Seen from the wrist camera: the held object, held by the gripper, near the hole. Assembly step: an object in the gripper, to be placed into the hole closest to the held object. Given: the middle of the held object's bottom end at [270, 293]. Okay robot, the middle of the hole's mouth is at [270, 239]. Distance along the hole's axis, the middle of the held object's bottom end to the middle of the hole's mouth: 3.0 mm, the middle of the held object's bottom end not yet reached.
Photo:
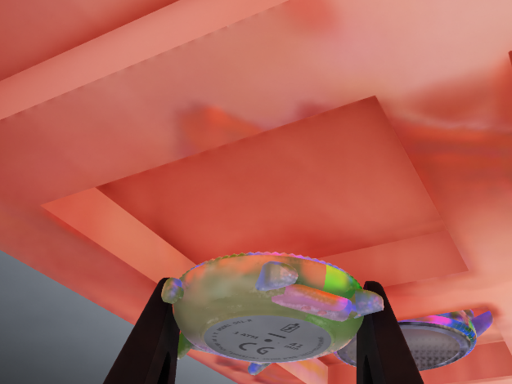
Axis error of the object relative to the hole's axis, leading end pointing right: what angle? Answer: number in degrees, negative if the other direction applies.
-1
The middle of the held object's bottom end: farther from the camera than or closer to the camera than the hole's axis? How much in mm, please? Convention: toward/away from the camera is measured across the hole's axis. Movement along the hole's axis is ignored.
Farther, 18.6 mm
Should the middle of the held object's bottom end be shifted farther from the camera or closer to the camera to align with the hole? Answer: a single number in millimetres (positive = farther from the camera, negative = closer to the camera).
-18.6
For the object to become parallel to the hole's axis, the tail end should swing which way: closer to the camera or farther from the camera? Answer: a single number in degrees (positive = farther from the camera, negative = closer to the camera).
0
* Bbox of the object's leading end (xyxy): [175, 246, 363, 329]
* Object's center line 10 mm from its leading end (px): [268, 336]
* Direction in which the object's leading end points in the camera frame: [0.00, -0.80, 0.61]
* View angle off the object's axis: 65 deg
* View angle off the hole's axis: 59 deg
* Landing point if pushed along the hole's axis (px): [270, 281]
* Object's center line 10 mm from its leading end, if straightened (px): [267, 336]
